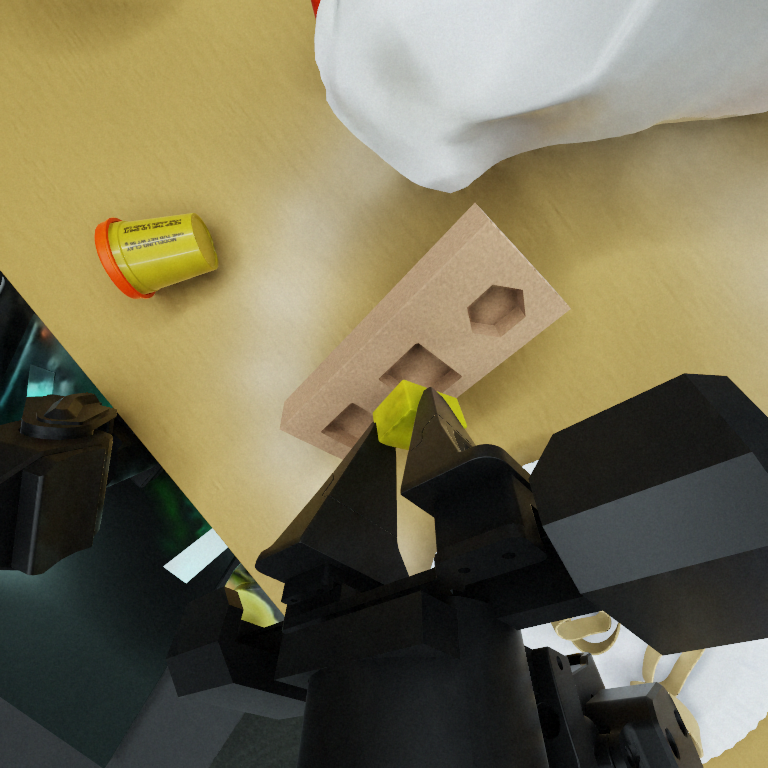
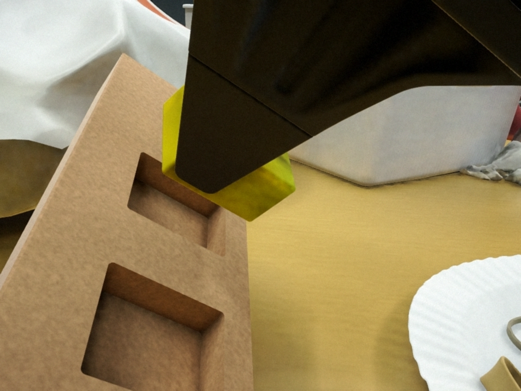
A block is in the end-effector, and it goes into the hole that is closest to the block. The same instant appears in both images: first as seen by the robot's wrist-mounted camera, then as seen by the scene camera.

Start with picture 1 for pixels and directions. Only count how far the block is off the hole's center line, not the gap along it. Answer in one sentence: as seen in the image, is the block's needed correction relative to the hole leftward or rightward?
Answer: Its needed correction is rightward.
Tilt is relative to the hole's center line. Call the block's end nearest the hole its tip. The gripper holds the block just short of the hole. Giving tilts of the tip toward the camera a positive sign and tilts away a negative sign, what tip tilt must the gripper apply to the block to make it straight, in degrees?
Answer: -9°
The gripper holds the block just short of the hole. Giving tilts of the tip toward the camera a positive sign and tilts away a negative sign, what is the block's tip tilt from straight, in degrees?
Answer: +9°
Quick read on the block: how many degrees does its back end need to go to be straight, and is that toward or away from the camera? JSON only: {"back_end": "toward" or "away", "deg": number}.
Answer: {"back_end": "toward", "deg": 9}
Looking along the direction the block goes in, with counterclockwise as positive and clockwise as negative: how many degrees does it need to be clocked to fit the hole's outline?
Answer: -10°
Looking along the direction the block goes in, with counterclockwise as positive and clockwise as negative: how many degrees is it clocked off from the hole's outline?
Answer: 10°
